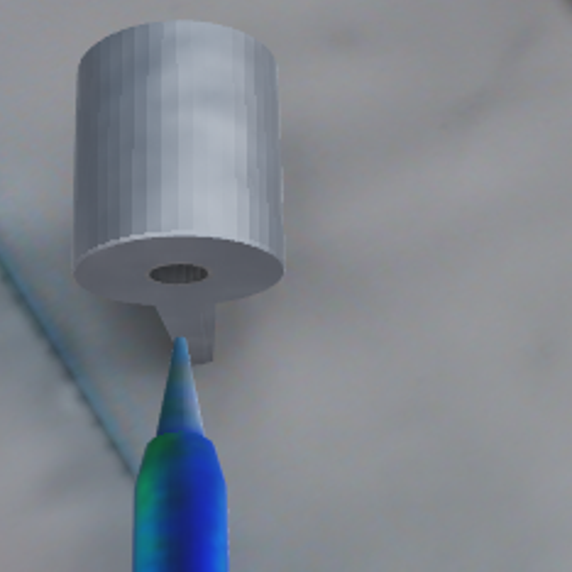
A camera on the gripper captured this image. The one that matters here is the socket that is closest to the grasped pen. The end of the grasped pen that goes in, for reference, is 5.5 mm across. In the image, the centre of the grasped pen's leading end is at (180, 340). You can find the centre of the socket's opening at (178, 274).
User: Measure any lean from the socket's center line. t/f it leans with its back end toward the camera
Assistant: true
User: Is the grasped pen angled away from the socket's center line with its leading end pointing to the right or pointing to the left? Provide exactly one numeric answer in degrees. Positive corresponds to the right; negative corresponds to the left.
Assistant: +0.6
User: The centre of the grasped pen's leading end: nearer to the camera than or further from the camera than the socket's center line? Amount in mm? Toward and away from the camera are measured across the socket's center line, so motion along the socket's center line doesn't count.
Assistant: 6.5 mm nearer
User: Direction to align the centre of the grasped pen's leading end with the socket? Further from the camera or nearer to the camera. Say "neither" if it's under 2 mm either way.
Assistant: Further
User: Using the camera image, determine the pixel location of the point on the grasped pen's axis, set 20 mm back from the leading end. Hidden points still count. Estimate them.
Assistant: (180, 461)
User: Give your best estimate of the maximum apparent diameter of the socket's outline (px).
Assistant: 59
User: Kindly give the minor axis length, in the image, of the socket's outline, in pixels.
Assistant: 20
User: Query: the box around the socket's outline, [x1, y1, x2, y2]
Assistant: [149, 264, 208, 283]
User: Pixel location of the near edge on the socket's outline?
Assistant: (178, 264)
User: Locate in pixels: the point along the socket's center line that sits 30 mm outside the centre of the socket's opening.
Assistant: (181, 474)
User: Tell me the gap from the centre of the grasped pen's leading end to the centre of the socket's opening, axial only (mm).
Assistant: 12.2
